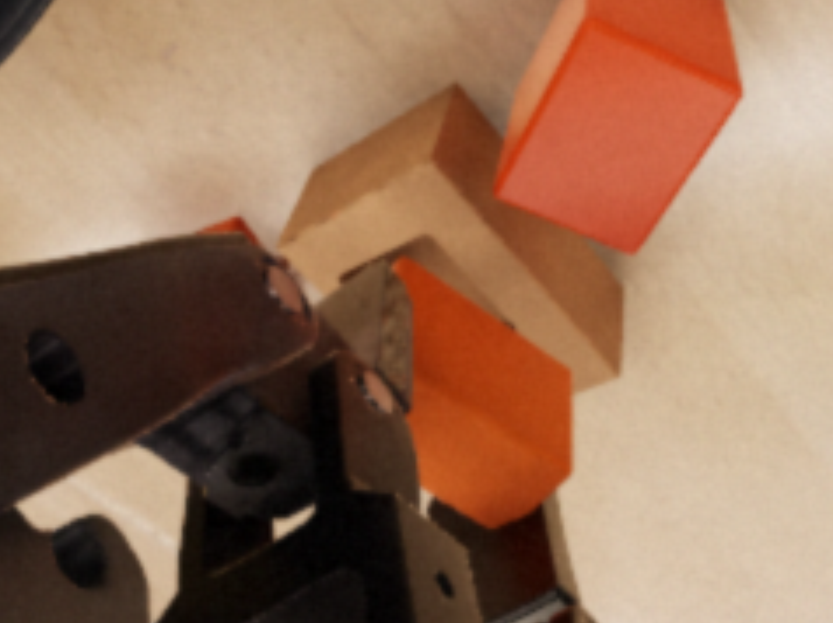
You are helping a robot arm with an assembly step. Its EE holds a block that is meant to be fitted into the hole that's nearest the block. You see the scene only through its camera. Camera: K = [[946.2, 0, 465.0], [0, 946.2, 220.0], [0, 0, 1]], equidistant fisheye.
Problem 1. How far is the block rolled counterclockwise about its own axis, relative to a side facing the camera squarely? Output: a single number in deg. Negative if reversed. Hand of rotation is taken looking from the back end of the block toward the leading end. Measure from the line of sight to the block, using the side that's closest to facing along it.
-28
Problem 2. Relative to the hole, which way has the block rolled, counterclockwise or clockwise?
counterclockwise
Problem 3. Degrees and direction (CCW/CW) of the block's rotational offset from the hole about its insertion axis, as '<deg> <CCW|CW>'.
17 CCW
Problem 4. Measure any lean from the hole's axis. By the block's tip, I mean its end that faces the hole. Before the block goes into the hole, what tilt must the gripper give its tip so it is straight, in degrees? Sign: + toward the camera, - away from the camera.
+12°
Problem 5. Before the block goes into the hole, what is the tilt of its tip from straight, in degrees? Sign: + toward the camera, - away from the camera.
-12°
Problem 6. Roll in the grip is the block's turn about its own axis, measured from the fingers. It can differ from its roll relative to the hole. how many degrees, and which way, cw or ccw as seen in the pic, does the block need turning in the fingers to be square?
20° cw
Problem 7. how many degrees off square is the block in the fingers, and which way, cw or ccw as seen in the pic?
20° ccw
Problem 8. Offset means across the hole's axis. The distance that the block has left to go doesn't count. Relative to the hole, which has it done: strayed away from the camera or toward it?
toward
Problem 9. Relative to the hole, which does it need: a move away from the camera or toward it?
away
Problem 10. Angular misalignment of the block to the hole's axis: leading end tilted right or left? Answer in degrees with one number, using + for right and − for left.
-1
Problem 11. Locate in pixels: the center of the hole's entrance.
(445, 324)
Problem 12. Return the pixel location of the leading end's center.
(458, 348)
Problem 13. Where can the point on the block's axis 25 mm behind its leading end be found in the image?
(441, 440)
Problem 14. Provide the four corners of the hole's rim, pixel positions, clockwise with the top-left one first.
(335, 278), (426, 230), (552, 368), (462, 404)
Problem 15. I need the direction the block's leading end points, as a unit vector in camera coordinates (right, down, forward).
[0.10, -0.44, 0.89]
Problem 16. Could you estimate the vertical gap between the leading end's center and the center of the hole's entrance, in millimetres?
20 mm
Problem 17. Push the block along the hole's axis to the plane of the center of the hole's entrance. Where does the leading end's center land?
(476, 271)
